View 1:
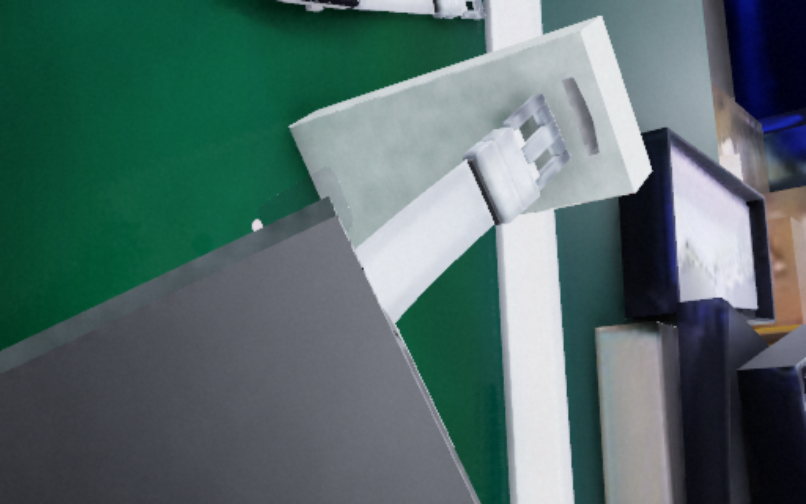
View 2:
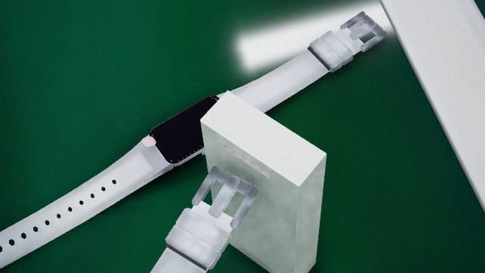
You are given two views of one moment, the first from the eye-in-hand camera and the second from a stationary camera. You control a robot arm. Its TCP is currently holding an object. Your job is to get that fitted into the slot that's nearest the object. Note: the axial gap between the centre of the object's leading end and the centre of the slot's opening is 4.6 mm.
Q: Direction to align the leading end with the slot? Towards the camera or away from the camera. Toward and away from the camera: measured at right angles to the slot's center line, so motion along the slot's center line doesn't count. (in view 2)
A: Towards
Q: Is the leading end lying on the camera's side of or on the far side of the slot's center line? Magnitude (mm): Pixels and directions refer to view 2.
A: Far side, 5.8 mm
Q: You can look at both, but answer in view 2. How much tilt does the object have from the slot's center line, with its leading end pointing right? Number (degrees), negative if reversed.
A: -8
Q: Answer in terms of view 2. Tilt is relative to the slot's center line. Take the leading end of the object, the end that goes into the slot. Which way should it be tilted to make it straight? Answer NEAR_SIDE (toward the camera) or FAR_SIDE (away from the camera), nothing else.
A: FAR_SIDE
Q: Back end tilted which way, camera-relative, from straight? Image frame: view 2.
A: Away from the camera.
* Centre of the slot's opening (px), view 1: [582, 116]
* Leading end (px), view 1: [556, 125]
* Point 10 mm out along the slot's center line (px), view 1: [570, 128]
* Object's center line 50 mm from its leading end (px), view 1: [448, 218]
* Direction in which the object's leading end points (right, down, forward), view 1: [0.61, -0.52, 0.60]
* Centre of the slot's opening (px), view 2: [246, 160]
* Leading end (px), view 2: [238, 175]
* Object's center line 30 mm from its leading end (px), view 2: [194, 242]
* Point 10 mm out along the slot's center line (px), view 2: [229, 179]
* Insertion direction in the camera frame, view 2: [0.62, -0.69, 0.38]
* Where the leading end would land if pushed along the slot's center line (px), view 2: [245, 167]
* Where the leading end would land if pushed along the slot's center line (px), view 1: [562, 120]
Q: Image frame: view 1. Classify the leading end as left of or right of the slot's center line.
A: Left
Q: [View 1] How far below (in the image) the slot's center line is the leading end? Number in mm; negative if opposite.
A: 2.2
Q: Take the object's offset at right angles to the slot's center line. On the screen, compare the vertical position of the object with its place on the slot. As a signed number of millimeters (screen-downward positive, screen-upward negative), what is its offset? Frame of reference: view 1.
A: +2.2 mm
